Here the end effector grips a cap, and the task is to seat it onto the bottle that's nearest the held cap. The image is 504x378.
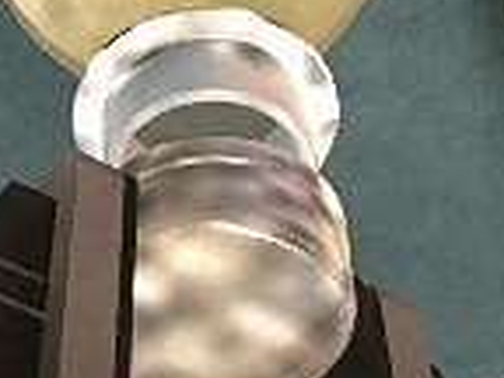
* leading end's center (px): x=212, y=238
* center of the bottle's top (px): x=210, y=179
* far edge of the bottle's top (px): x=218, y=261
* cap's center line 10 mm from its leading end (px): x=217, y=307
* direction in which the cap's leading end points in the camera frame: [0.04, -0.52, 0.85]
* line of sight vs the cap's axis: 43°
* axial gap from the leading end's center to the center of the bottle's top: 11.8 mm
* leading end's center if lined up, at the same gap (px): x=217, y=250
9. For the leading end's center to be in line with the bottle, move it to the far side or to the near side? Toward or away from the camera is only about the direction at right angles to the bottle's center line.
far side
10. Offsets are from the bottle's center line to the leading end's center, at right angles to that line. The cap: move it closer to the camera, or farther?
Farther
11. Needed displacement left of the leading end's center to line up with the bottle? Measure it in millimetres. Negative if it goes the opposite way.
-0.4
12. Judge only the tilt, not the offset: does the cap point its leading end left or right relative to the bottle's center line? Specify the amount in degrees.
right, 1°
